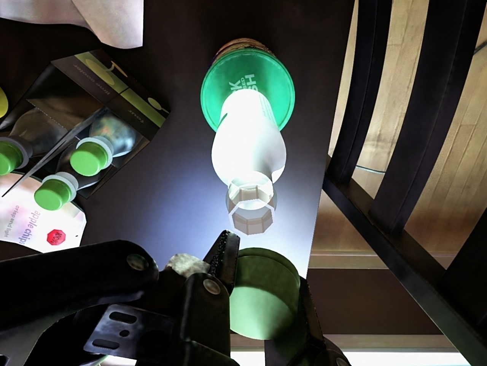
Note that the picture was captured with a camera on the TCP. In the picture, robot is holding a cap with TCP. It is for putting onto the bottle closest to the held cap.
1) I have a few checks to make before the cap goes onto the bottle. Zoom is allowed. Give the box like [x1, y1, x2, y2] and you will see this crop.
[190, 156, 400, 366]
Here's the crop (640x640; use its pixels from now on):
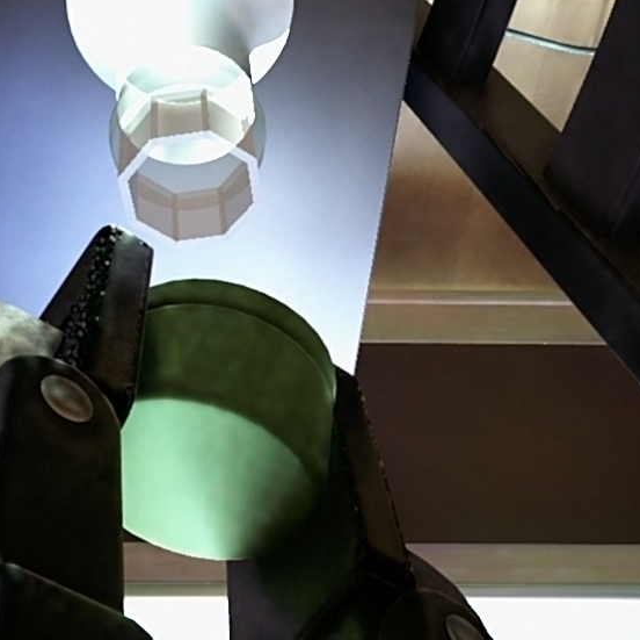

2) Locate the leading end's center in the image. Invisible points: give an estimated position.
(218, 365)

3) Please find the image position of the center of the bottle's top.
(190, 192)

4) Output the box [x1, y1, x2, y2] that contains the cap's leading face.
[107, 277, 335, 444]

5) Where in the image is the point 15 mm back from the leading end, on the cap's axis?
(193, 474)

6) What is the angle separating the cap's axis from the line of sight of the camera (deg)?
48.4 degrees

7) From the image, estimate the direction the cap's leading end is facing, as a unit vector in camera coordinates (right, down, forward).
[0.22, -0.50, 0.84]

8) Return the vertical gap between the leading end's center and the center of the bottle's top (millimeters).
33.4 mm

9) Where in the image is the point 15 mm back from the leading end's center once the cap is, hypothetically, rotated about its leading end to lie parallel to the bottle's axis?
(227, 476)

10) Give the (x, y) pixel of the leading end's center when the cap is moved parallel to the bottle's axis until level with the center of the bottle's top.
(205, 194)

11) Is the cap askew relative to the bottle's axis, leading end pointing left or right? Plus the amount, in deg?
right, 13.3 degrees

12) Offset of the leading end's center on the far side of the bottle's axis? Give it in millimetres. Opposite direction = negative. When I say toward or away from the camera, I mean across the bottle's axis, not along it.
0.6

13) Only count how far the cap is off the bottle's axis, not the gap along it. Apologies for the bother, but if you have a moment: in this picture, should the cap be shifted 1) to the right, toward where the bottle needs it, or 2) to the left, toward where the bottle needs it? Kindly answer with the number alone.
2

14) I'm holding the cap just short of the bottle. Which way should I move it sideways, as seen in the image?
Left.
